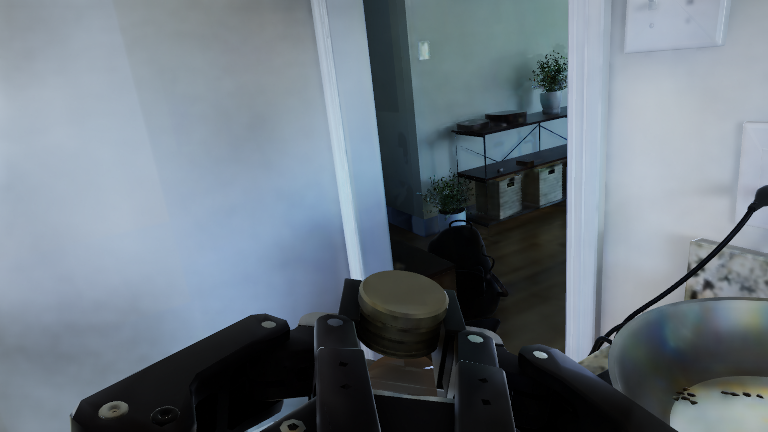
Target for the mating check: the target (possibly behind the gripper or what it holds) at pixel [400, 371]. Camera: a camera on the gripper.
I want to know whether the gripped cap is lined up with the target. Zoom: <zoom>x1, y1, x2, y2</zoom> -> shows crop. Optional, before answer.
<zoom>310, 242, 500, 432</zoom>
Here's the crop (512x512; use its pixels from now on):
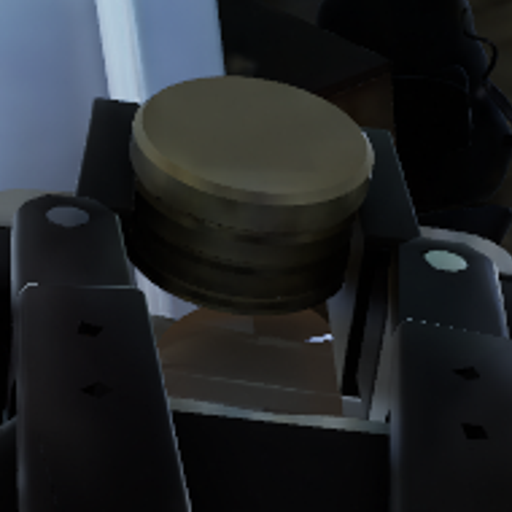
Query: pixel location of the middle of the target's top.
(244, 350)
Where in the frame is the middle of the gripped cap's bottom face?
(236, 241)
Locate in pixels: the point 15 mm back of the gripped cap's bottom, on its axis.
(252, 143)
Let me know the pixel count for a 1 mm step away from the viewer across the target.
4.6
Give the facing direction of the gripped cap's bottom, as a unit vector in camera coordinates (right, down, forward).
[-0.13, 0.93, 0.35]
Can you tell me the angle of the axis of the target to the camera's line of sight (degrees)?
54 deg
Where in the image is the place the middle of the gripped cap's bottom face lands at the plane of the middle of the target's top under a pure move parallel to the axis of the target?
(248, 347)
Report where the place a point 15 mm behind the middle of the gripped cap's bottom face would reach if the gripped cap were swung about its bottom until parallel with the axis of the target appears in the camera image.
(224, 139)
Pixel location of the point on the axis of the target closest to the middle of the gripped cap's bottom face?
(232, 244)
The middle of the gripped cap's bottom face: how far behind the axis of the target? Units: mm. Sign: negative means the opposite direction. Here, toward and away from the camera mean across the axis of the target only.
0.5
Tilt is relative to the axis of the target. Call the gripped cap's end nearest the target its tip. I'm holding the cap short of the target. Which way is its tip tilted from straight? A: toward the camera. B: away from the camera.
B
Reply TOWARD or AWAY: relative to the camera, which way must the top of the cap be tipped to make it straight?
AWAY
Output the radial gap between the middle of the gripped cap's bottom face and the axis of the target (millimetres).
0.8 mm
